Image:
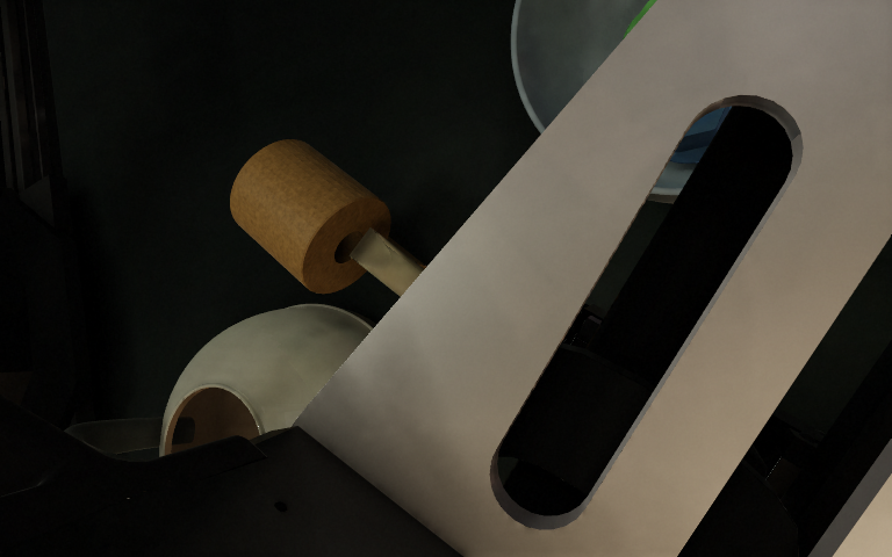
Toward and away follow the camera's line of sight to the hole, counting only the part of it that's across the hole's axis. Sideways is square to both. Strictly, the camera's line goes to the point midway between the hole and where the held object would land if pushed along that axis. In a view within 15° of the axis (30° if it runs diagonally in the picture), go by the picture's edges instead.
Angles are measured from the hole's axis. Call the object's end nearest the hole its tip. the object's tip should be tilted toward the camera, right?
yes
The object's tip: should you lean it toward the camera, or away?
toward
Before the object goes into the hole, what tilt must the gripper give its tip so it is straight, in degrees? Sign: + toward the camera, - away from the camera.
+14.2°
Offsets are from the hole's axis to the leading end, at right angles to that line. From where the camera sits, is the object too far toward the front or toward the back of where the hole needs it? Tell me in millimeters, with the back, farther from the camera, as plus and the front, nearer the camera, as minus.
+2.4 mm
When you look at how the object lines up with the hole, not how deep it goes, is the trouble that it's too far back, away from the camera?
Yes
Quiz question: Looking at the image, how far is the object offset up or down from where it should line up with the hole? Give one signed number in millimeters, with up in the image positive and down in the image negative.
+4.3 mm
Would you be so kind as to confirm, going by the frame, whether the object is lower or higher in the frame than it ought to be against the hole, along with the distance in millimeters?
Higher, 4.3 mm
